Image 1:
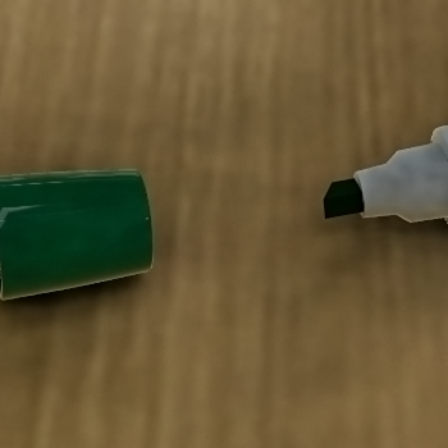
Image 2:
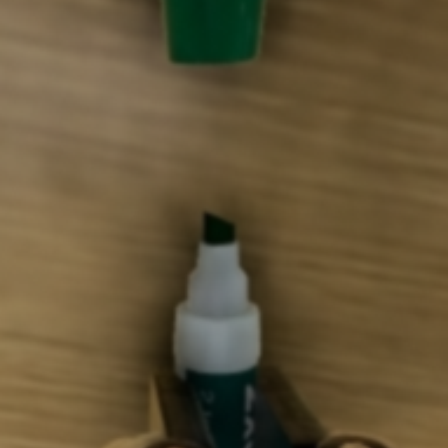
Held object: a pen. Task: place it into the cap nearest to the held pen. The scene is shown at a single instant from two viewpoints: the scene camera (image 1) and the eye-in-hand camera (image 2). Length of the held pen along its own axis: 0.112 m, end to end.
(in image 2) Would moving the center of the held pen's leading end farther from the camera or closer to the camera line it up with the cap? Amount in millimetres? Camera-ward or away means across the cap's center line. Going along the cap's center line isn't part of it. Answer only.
closer, 3 mm
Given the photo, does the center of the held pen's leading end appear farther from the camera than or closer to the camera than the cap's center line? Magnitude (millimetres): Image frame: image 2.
farther, 3 mm
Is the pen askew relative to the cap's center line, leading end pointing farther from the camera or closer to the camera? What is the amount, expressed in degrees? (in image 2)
farther, 6°
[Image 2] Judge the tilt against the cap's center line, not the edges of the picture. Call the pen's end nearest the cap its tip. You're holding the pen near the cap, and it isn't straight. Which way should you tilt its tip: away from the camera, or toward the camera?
toward
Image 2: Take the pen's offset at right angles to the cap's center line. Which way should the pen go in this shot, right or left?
It should go left.
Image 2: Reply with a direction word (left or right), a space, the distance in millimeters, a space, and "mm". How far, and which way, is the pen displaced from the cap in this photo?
right 1 mm
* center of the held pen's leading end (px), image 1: x=322, y=204
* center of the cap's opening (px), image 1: x=143, y=220
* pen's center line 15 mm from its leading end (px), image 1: x=418, y=187
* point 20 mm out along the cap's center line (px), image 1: x=273, y=204
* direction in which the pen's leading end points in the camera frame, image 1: [-0.98, 0.18, 0.03]
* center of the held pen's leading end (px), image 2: x=214, y=211
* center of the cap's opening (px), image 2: x=212, y=59
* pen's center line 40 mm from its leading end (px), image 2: x=210, y=403
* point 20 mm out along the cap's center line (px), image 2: x=211, y=173
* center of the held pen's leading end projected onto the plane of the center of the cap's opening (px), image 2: x=216, y=57
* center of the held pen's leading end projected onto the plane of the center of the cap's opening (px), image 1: x=142, y=226
